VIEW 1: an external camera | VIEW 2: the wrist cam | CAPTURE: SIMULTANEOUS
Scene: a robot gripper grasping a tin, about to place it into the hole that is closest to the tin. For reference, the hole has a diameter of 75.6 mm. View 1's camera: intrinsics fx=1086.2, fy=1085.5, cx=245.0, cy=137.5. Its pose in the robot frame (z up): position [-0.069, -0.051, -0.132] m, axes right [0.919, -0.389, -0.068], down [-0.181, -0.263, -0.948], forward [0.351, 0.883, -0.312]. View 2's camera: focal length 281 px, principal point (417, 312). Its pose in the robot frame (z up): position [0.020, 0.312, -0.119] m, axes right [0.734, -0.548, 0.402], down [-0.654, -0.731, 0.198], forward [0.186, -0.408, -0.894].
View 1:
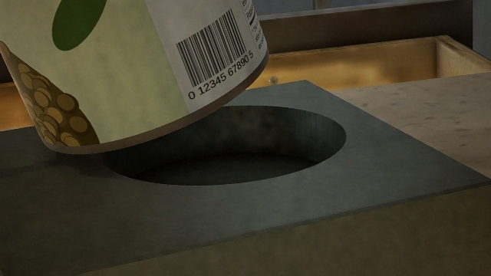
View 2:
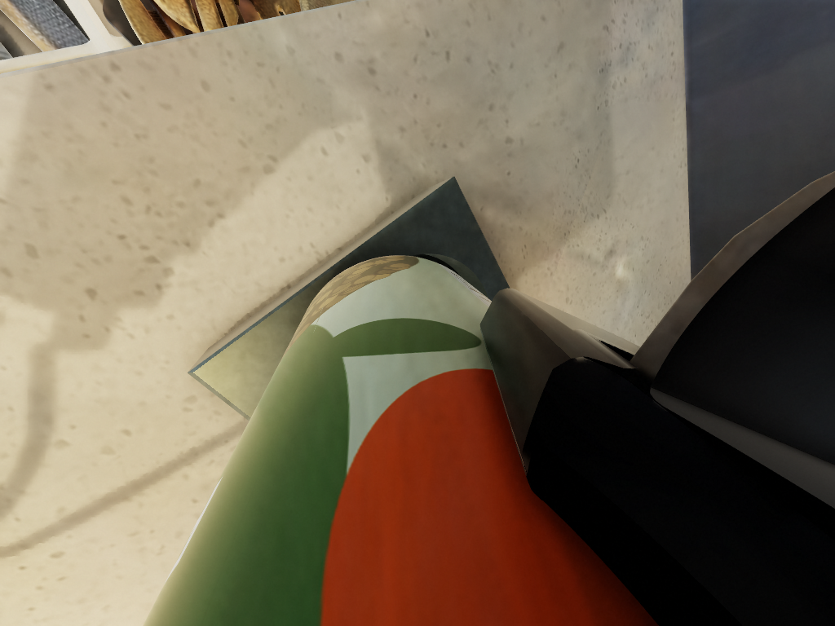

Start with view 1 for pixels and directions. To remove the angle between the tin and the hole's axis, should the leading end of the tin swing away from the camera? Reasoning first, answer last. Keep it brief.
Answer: If it were straight, the tin would be seen about 75° from end-on
It's seen about 71° from end-on
Its back end leans 75 - 71 = 4° toward the camera, so its leading end points away from the camera
So: no
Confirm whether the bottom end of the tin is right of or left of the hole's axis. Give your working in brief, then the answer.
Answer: Leading end at (155, 92), hole at (222, 141)
Gap along the axis ≈ 15.3 mm
Pushed straight in, it lands at (159, 139)
Its miss has a component of 62.8 px left
Scale that way ≈ 3.23 px/mm
Offset = 62.8 / 3.23 = 19.4 mm
So: left
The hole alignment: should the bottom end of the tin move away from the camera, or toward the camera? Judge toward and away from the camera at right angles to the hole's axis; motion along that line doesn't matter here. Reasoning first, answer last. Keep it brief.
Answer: View 1: leading end at (155, 92), hole at (222, 141)
View 2: leading end at (398, 347), hole at (427, 333)
Let g be the gap along the axis, d the offset away from view 1's camera, and s the offset to the right in view 1
s ≈ -19.4 mm
In view 1 it looks 16.6 mm out along the axis: 0.95 g + 0.31 d + 0.01 s = 16.6
In view 2 it looks -7.4 mm out along the axis: 0.51 g - 0.68 d + 0.52 s = -7.4
Solving: g = 15.2 mm, d = 7.5 mm
So: toward
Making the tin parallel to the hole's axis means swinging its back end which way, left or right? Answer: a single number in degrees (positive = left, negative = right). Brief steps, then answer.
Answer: Leading end at (155, 92)
20 mm back along its center line: (131, 34)
If it were straight, that would be at (148, 28)
The difference has a component of 18.0 px left
At about 3.33 px/mm, that's 18.0 / 3.33 = 5.4 mm
Its back end leans asin(5.4 / 20) = 16° that way, so its leading end points right
So: -16
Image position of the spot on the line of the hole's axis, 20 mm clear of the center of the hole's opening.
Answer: (217, 78)
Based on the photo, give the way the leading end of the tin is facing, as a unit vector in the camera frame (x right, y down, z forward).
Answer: [0.33, 0.86, 0.39]
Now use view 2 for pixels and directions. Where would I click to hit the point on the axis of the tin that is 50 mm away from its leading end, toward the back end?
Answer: (421, 446)
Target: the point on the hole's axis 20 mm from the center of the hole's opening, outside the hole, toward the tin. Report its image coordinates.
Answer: (448, 346)
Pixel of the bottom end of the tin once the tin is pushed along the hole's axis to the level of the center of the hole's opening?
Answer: (386, 337)
